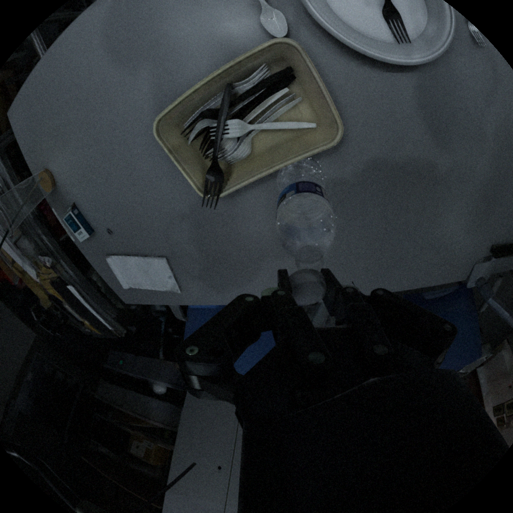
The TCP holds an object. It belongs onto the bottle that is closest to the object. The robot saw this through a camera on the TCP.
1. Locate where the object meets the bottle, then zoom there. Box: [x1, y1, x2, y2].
[260, 220, 360, 320]
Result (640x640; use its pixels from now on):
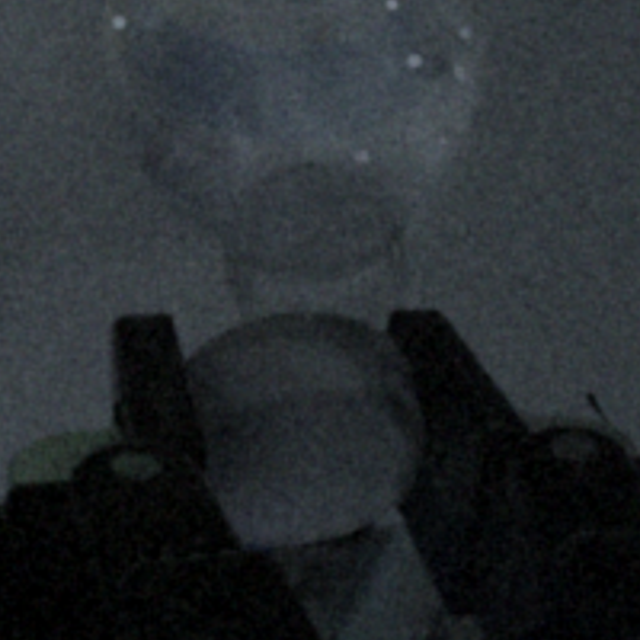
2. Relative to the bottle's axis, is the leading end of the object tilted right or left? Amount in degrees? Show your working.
Leading end at (287, 394)
10 mm back along its center line: (299, 461)
If it were straight, that would be at (289, 462)
The difference has a component of 9.9 px right
At about 8.8 px/mm, that's 9.9 / 8.8 = 1.1 mm
Its rear end leans asin(1.1 / 10) = 6° that way, so its leading end points left
=> Left, 6°
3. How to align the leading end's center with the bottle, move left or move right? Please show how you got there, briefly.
Leading end at (287, 394), bottle at (317, 282)
Gap along the axis ≈ 20.4 mm
Pushed straight on, it lands at (282, 273)
Its miss has a component of 34.5 px left
Scale that way ≈ 7.75 px/mm
Offset = 34.5 / 7.75 = 4.5 mm
=> Right
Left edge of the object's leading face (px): (163, 412)
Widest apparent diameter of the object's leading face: 250 px
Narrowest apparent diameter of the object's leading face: 159 px
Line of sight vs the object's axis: 51°
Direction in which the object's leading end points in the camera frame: [0.01, -0.68, 0.73]
